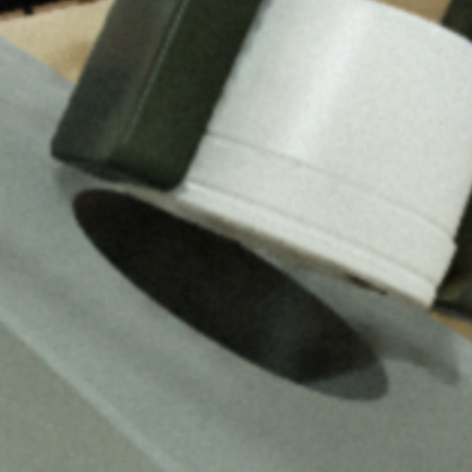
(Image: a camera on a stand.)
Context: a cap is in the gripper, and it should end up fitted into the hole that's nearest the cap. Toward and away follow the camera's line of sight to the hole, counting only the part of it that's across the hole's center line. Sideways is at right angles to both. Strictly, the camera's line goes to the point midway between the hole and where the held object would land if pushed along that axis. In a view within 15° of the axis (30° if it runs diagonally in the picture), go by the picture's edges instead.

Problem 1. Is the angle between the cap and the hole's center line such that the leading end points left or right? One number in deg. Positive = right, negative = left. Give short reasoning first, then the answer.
Leading end at [257, 242]
20 mm back along its center line: [335, 67]
If it were straight, that would be at [372, 75]
The difference has a component of 35.9 px left
At about 10.69 px/mm, that's 35.9 / 10.69 = 3.4 mm
Its back end leans asin(3.4 / 20) = 10° that way, so its leading end points right
Answer: 10

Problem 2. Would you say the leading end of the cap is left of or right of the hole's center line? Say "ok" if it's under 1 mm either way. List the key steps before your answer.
Leading end at [257, 242], hole at [224, 281]
Gap along the axis ≈ 5.5 mm
Pushed straight in, it lands at [228, 284]
Its miss has a component of 4.9 px right
Scale that way ≈ 10.0 px/mm
Offset = 4.9 / 10.0 = 0.5 mm
Answer: ok

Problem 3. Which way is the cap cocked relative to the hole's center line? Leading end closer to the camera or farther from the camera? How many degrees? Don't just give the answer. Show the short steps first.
If it were straight, the cap would be seen about 77° from end-on
It's seen about 93° from end-on
Its back end leans 93 - 77 = 16° farther from the camera, so its leading end points closer to the camera
Answer: closer, 16°
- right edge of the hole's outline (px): [389, 385]
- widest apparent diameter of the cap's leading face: 345 px
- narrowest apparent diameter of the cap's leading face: 17 px
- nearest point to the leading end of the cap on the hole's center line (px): [252, 240]
